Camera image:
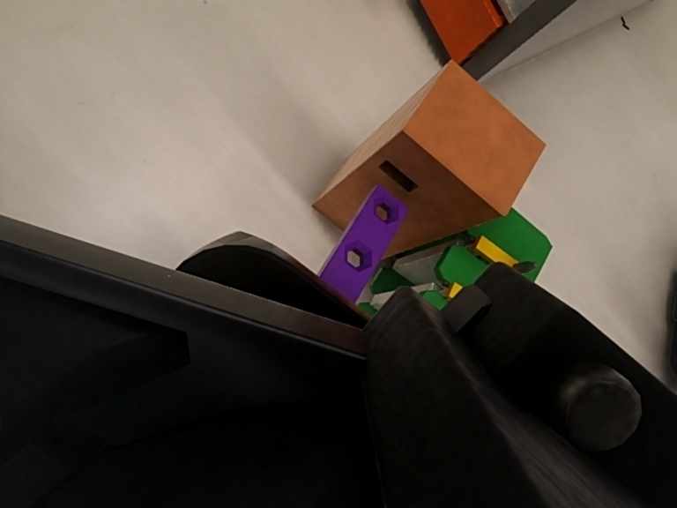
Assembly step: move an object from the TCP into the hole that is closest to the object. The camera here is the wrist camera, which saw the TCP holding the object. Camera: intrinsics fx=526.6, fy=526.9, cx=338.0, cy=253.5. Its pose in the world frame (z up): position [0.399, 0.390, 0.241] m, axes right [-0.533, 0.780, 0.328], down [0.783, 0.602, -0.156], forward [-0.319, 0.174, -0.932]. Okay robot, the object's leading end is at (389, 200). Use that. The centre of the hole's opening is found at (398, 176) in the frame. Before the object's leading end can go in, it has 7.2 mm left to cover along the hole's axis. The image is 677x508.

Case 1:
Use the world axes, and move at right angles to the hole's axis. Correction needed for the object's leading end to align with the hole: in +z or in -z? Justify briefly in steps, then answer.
Move right ≈ -1.7 mm, along [0.00, 0.98, 0.20]
Move away from the camera ≈ -1.9 mm, along [0.00, 0.20, -0.98]
z: -1.7 × 0.2 + -1.9 × -0.98 = 1.5 mm
So: +z

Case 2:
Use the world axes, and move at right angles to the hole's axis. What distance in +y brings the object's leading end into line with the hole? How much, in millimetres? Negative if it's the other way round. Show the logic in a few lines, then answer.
Move right ≈ -1.7 mm, along [0.00, 0.98, 0.20]
Move away from the camera ≈ -1.9 mm, along [0.00, 0.20, -0.98]
y: -1.7 × 0.98 + -1.9 × 0.2 = -2.0 mm
So: -2.0

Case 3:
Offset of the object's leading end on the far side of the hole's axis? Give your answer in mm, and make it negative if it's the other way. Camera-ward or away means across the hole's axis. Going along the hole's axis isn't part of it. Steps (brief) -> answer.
Leading end at (389, 200), hole at (398, 176)
Gap along the axis ≈ 7.2 mm
Pushed straight in, it lands at (401, 182)
Its miss has a component of 3.0 px away from the camera
Scale that way ≈ 1.63 px/mm
Offset = 3.0 / 1.63 = 1.8 mm
So: +1.8

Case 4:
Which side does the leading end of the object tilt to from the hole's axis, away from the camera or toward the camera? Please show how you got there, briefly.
If it were straight, the object would be seen about 63° from end-on
It's seen about 54° from end-on
Its back end leans 63 - 54 = 9° toward the camera, so its leading end points away from the camera
So: away

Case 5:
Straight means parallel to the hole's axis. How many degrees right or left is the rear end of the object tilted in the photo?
2° right.

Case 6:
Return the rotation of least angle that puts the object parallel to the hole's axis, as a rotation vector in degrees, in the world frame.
[0, 10, 0]

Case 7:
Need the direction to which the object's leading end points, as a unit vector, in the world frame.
[-0.99, 0.00, -0.17]
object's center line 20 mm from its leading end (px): (359, 249)
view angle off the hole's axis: 61 deg
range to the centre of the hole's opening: 16.1 cm
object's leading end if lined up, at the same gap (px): (386, 194)
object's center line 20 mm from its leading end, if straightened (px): (354, 252)
